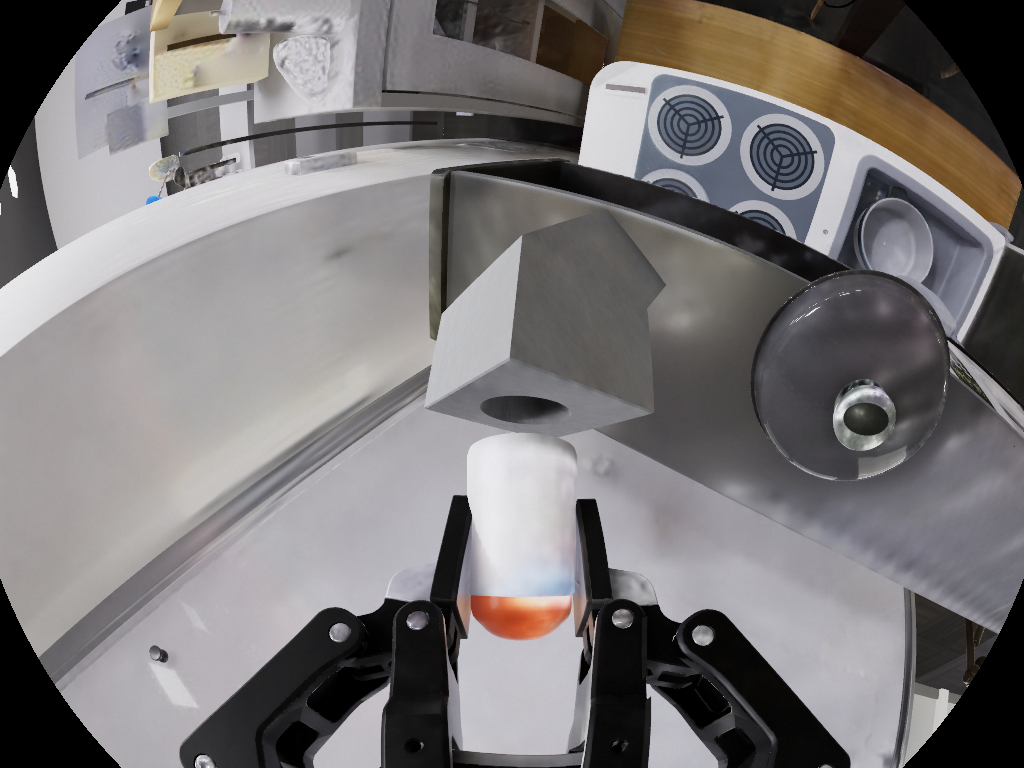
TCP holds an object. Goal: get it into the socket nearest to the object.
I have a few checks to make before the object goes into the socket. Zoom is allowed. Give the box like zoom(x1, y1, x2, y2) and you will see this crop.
zoom(190, 220, 700, 730)
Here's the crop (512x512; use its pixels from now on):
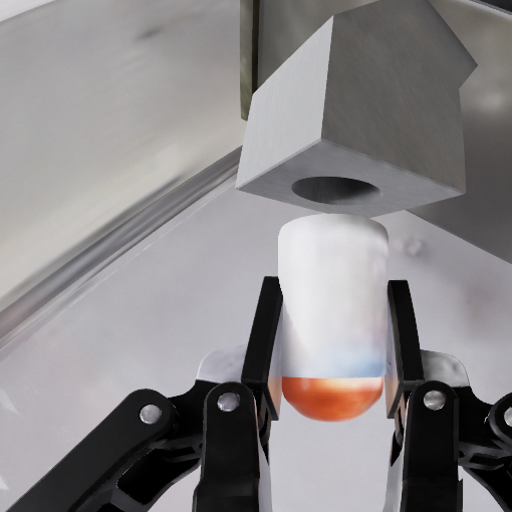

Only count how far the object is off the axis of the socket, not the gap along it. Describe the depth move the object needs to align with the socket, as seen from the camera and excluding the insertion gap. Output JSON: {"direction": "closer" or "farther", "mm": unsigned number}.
{"direction": "farther", "mm": 21.6}

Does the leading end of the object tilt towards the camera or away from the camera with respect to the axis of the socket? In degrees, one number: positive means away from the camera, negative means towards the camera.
10

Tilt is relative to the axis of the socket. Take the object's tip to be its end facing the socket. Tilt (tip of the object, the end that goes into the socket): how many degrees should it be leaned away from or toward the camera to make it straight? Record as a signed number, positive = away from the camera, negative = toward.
-10°

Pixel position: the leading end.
(333, 234)

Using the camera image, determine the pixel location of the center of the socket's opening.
(336, 192)

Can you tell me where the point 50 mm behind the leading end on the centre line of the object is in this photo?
(332, 393)

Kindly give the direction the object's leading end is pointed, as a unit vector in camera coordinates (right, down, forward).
[0.01, -0.85, 0.53]

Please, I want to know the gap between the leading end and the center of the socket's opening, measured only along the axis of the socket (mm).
21.2 mm

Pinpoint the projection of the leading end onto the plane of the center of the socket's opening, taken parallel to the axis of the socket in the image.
(338, 173)

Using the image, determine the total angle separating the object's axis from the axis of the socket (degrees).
11°

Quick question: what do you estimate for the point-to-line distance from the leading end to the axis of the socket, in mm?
21.6 mm
